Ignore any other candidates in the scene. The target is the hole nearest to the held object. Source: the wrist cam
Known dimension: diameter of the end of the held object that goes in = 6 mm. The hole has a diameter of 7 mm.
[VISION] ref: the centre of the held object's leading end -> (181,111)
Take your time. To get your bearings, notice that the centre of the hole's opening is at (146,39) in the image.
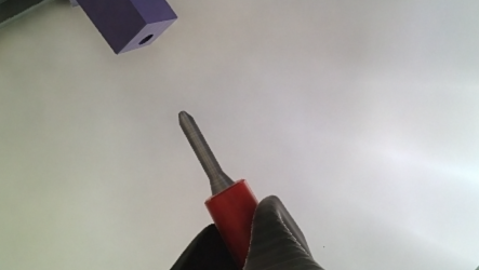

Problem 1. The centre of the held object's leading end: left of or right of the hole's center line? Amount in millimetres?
left, 5.6 mm
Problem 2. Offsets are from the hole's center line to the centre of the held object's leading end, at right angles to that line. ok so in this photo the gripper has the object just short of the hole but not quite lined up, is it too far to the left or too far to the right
too far to the left
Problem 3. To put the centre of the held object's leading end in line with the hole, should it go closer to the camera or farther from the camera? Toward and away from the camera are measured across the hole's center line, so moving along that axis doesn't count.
farther
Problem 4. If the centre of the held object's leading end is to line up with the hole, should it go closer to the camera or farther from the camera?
farther
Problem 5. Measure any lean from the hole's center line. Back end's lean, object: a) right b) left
b
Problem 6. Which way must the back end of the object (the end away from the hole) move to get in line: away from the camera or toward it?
Away from the camera
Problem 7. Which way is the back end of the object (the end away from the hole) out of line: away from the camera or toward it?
Toward it
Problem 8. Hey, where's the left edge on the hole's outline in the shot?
(138,44)
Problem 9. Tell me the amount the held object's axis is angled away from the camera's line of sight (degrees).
76°
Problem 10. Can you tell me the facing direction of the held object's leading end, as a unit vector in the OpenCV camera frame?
[-0.49, -0.84, 0.23]
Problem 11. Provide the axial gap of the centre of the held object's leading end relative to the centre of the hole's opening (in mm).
31.7 mm
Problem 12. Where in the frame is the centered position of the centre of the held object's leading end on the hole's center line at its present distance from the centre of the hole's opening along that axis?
(192,103)
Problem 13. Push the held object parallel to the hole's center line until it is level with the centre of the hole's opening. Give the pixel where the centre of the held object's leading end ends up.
(132,45)
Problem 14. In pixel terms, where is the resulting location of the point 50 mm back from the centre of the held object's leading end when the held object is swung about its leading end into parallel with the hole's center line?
(253,211)
